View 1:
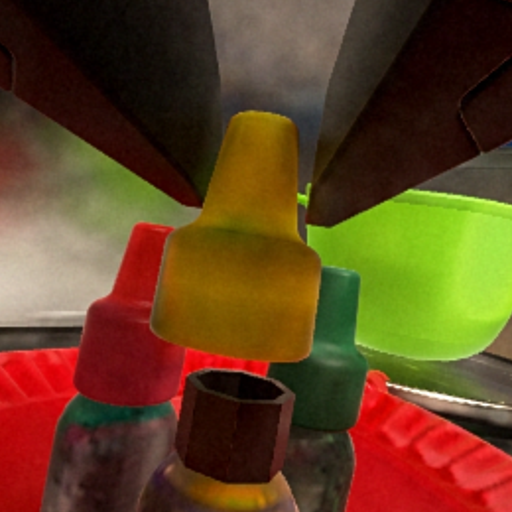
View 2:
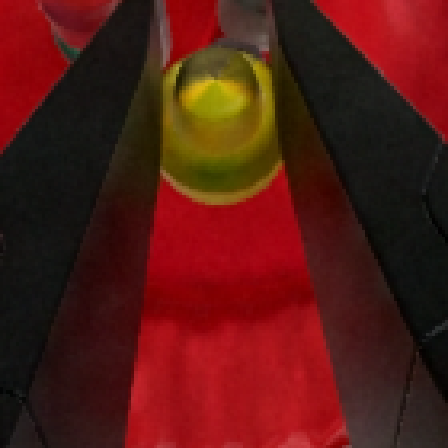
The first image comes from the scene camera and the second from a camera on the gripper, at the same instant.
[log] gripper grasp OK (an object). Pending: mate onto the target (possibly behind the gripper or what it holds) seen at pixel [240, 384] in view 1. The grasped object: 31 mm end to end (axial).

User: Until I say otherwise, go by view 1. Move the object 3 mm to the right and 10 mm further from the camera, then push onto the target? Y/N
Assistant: No. Tilt the object's rear end 2.3° nearer to the camera, pivoting on its lower end. Then make that move, and push it straight on.
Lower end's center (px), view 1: (228, 343)
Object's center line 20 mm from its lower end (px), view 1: (252, 195)
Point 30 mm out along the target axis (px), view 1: (274, 188)
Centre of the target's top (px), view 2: (228, 83)
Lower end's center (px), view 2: (221, 134)
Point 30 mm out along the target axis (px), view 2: (229, 32)
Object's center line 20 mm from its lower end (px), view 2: (218, 104)
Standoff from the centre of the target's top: 8 mm
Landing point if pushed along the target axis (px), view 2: (221, 142)
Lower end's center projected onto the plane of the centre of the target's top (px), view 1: (218, 401)

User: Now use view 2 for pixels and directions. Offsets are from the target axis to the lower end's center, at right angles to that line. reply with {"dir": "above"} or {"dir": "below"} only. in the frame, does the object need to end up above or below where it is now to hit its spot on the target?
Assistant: {"dir": "above"}
